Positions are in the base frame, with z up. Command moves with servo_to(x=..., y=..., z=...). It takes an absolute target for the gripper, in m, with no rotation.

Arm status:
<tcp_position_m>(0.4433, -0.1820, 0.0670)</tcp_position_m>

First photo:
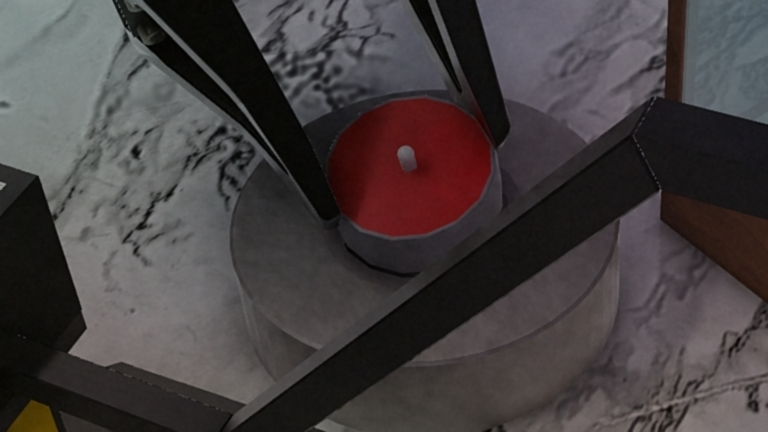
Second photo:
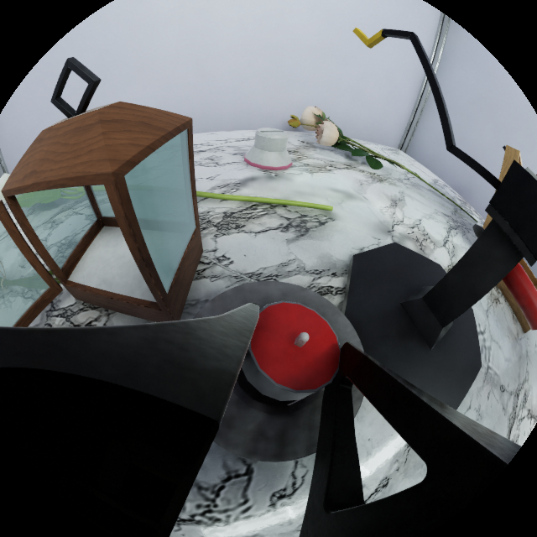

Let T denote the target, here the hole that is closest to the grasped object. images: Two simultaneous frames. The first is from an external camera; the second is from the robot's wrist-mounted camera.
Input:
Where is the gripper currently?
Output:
(0.4433, -0.1820, 0.0670)
